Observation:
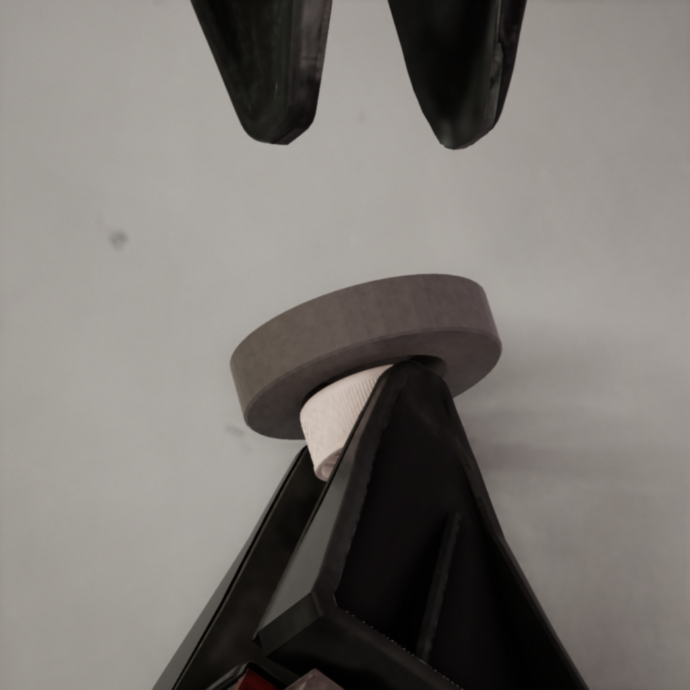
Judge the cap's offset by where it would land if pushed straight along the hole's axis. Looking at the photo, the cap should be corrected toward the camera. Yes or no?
No
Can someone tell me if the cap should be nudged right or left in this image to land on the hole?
It should be nudged right.
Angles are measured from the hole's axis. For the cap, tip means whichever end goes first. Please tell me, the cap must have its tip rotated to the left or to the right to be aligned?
To the right.
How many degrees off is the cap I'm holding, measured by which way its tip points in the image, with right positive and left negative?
-2°
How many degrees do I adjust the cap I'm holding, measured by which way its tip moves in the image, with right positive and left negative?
2°
